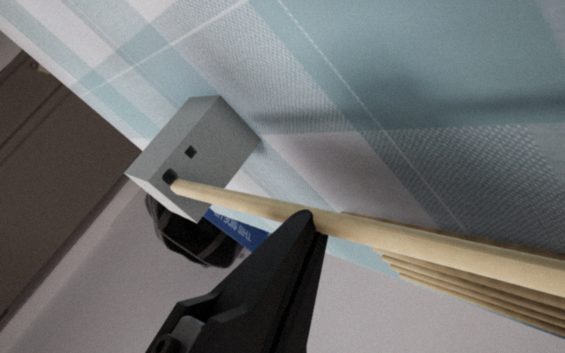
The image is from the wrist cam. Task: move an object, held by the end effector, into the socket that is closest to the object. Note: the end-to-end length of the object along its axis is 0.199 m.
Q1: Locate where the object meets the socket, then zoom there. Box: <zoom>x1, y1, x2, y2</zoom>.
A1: <zoom>140, 130, 240, 230</zoom>
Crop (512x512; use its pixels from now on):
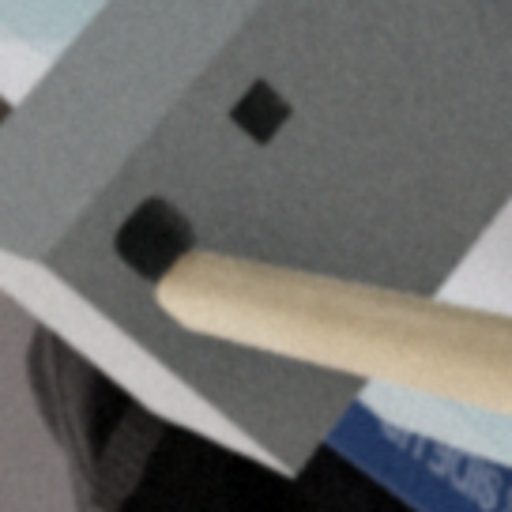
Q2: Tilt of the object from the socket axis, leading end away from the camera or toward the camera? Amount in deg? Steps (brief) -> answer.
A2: If it were straight, the object would be seen about 23° from end-on
It's seen about 21° from end-on
Its back end leans 23 - 21 = 2° toward the camera, so its leading end points away from the camera
Final answer: away, 2°
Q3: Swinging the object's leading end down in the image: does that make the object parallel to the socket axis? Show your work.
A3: Leading end at [192, 289]
30 mm back along its center line: [342, 325]
If it were straight, that would be at [350, 342]
The difference has a component of 14.2 px up in the image
At about 13.9 px/mm, that's 14.2 / 13.9 = 1.0 mm
Its back end leans asin(1.0 / 30) = 2° that way, so its leading end points down in the image
Final answer: no
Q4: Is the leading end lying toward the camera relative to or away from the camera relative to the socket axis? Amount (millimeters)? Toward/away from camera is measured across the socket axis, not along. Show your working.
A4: Leading end at [192, 289], socket at [156, 239]
Gap along the axis ≈ 17.1 mm
Pushed straight in, it lands at [119, 264]
Its miss has a component of 26.2 px toward the camera
Scale that way ≈ 10.72 px/mm
Offset = 26.2 / 10.72 = 2.4 mm
Final answer: toward, 2.4 mm
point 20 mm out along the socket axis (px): [245, 266]
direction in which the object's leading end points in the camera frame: [-0.55, -0.07, 0.83]
